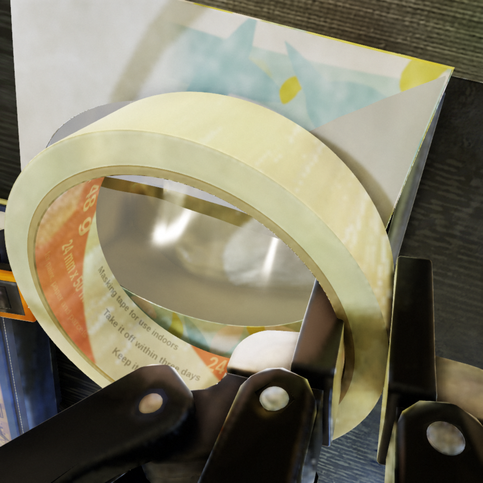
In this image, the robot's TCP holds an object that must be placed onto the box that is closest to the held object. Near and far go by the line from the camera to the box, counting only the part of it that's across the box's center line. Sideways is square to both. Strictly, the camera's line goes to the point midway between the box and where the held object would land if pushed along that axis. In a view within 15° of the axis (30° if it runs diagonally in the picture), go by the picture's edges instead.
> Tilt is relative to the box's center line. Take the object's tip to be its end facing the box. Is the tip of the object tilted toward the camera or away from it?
toward

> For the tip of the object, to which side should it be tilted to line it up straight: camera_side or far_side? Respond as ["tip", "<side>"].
["tip", "far_side"]
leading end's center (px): (215, 264)
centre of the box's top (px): (181, 221)
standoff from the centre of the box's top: 10.2 mm
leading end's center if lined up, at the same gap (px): (167, 235)
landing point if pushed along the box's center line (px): (226, 248)
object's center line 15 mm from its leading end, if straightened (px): (196, 293)
